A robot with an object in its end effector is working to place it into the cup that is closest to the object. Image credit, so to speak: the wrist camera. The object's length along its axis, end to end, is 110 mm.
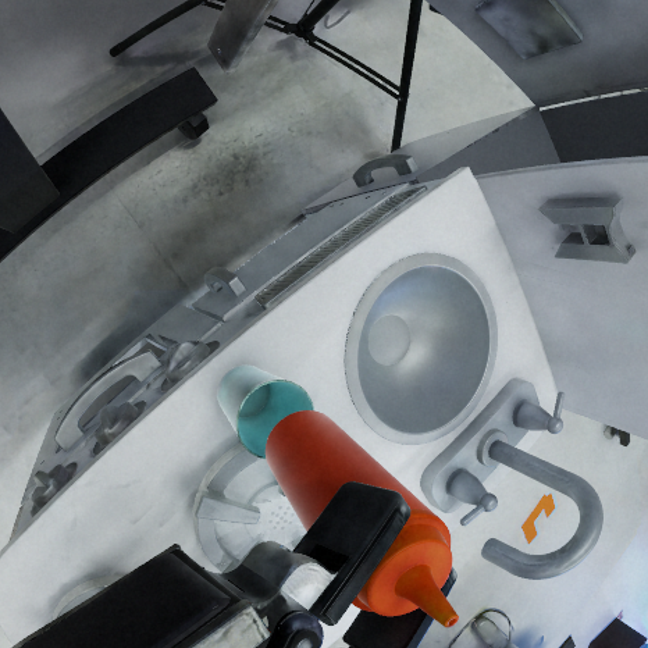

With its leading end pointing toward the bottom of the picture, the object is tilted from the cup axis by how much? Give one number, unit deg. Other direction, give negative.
-3
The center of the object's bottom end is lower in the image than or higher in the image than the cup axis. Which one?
higher
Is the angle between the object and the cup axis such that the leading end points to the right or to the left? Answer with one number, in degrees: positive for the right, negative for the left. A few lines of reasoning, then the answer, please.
Leading end at (302, 446)
50 mm back along its center line: (350, 505)
If it were straight, that would be at (360, 496)
The difference has a component of 9.9 px to the left
At about 2.65 px/mm, that's 9.9 / 2.65 = 3.7 mm
Its rear end leans asin(3.7 / 50) = 4° that way, so its leading end points to the right
=> 4
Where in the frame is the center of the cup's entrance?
(276, 420)
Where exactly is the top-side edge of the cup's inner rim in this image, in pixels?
(275, 381)
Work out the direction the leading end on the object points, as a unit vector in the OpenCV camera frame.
[-0.37, -0.31, 0.88]
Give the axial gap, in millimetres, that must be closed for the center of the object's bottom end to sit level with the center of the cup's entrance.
60.6 mm
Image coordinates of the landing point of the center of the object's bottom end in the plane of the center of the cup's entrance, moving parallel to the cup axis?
(259, 408)
